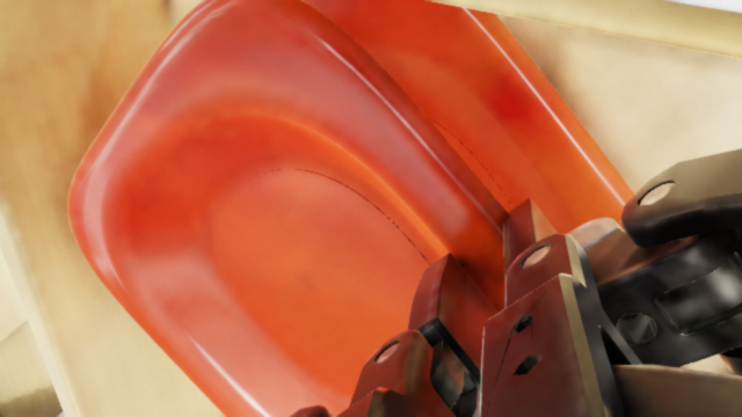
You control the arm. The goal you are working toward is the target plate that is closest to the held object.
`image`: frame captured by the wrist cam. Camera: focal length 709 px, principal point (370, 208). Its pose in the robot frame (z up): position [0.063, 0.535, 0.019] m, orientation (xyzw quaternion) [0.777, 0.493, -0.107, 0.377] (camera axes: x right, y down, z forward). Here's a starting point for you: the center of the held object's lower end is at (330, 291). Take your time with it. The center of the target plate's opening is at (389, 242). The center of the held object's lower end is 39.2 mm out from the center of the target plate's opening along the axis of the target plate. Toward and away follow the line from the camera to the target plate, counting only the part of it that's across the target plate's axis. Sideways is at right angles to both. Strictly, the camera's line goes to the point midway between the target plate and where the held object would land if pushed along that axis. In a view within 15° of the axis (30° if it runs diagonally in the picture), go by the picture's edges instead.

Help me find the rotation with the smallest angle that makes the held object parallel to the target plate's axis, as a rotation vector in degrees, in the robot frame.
[1, -4, 0]
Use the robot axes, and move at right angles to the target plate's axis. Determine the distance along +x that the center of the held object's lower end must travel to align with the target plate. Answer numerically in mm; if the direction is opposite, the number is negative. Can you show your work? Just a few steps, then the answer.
Move down in the image ≈ 2.1 mm, along [0.94, 0.35, 0.00]
Move farther from the camera ≈ 10.0 mm, along [0.35, -0.94, 0.00]
x: 2.1 × 0.94 + 10.0 × 0.35 = 5.5 mm
Answer: +5.5
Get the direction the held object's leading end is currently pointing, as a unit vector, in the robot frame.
[-0.07, -0.02, -1.00]
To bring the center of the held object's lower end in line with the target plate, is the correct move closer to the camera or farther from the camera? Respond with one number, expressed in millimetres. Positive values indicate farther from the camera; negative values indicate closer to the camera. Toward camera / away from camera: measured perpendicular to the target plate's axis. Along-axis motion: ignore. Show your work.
Leading end at (330, 291), target plate at (389, 242)
Gap along the axis ≈ 39.2 mm
Pushed straight in, it lands at (400, 223)
Its miss has a component of 21.1 px closer to the camera
Scale that way ≈ 2.1 px/mm
Offset = 21.1 / 2.1 = 10.0 mm
Answer: +10.0
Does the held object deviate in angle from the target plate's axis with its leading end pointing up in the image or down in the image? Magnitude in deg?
up, 4°
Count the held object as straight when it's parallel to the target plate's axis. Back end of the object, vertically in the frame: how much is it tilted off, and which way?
4°, down
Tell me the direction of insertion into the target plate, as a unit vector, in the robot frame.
[0.00, 0.00, -1.00]
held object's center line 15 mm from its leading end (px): (301, 325)
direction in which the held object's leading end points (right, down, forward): [0.49, -0.54, 0.69]
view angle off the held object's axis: 54°
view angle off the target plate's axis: 47°
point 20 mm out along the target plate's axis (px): (356, 275)
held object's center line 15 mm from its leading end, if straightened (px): (298, 322)
